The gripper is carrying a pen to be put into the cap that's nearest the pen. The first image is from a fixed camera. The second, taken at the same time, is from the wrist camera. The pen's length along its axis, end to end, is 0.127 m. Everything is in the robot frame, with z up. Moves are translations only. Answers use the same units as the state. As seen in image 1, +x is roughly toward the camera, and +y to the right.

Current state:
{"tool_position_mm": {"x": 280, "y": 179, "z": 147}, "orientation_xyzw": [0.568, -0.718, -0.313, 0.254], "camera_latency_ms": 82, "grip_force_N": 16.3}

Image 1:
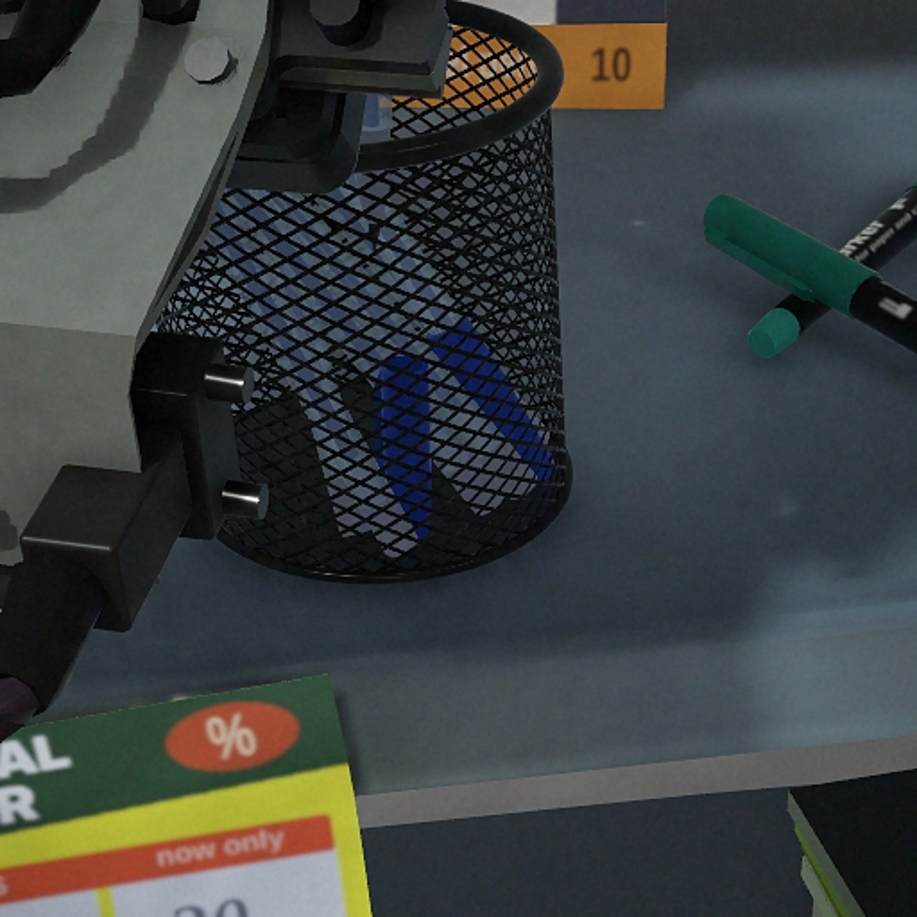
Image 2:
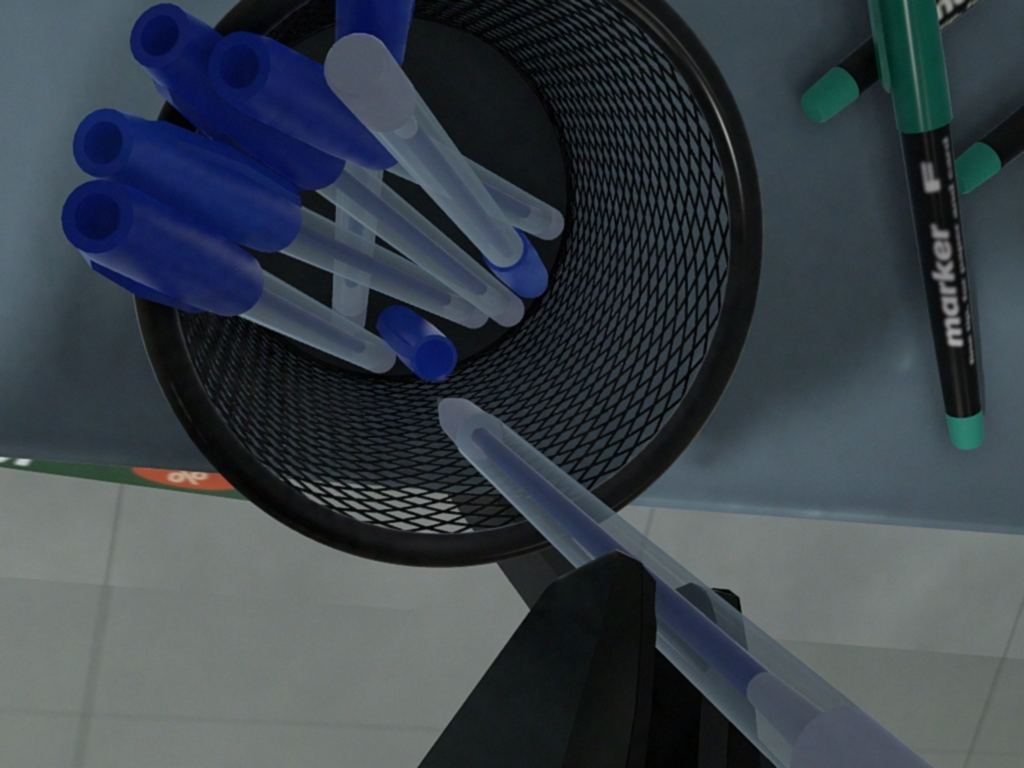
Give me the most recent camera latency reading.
82 ms

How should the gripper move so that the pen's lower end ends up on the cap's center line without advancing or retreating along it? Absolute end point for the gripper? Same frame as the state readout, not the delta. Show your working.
Now at {"x": 280, "y": 179, "z": 147}
Move by {"x": -3, "y": 5, "z": 0}
x: 280 - 3 = 277
y: 179 + 5 = 184
z: 147 + 0 = 147
Answer: {"x": 277, "y": 184, "z": 147}
